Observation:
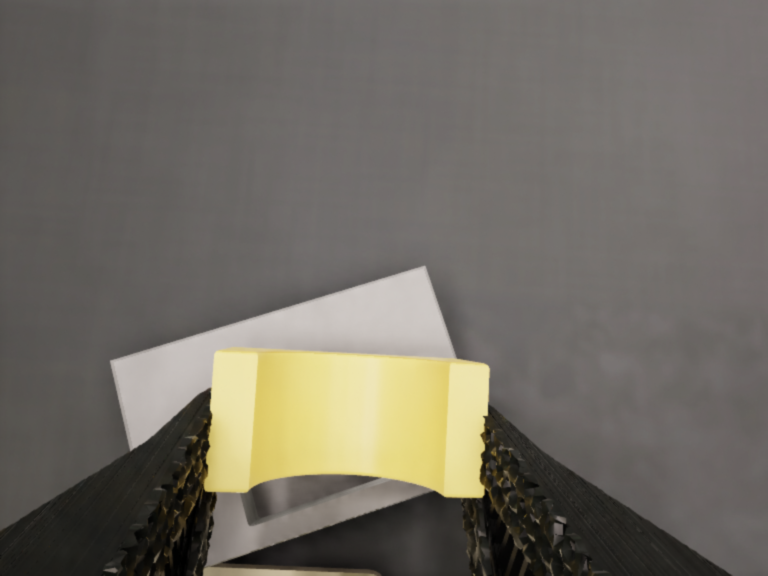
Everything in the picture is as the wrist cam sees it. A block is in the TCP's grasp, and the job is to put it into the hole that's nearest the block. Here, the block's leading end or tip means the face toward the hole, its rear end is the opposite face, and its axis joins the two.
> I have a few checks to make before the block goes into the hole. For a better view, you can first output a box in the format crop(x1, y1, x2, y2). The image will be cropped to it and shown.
crop(110, 156, 530, 576)
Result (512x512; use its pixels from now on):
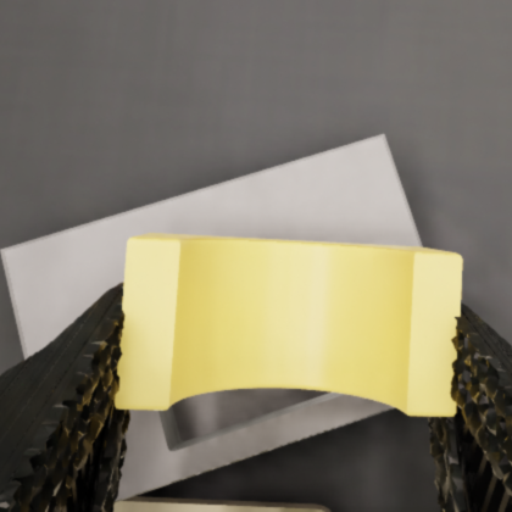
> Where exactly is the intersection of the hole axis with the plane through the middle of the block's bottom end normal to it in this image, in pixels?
(269, 351)
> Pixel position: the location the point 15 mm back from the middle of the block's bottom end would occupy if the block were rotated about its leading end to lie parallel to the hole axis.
(280, 307)
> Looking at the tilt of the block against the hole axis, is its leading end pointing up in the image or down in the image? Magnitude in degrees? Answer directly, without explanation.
8° up
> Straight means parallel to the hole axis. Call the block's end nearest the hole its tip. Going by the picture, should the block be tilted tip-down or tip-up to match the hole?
tip-down
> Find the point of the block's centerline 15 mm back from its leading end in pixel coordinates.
(289, 319)
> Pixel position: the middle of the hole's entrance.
(274, 349)
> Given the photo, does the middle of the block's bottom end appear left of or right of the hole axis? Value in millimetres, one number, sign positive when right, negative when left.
2.8
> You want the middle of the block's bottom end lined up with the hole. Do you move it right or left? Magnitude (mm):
2.8 mm left
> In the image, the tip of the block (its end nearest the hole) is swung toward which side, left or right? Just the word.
left
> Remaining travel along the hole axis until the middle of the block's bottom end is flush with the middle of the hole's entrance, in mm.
Can't tell exactly from nearly end-on: probably 18 to 37 mm. A look from the side would help.
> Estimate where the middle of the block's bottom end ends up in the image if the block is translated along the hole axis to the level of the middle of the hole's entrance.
(287, 311)
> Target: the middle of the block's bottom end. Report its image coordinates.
(283, 309)
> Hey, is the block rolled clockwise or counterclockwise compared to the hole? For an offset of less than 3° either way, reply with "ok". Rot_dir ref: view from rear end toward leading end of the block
Clockwise
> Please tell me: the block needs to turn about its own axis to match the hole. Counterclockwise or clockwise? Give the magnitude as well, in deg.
20° counterclockwise
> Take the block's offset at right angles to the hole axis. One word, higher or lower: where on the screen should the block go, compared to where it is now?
lower
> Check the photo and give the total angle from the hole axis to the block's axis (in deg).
10
